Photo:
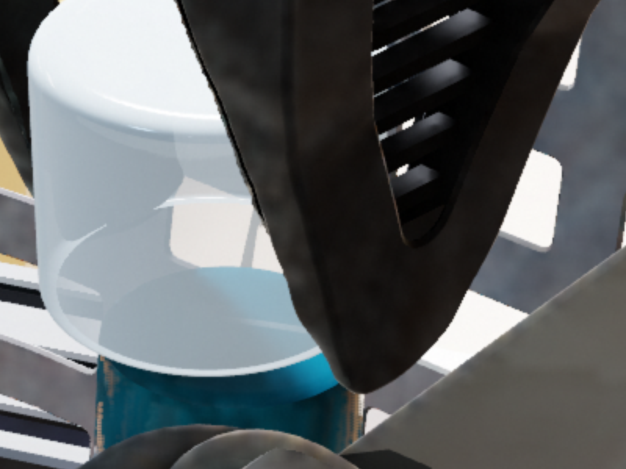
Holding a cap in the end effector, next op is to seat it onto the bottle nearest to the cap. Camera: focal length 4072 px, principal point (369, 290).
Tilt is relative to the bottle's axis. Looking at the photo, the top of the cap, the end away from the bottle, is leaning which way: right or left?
left
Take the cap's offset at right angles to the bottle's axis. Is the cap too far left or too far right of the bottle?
left
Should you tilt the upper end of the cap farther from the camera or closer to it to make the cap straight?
farther
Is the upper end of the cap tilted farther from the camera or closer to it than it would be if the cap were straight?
closer
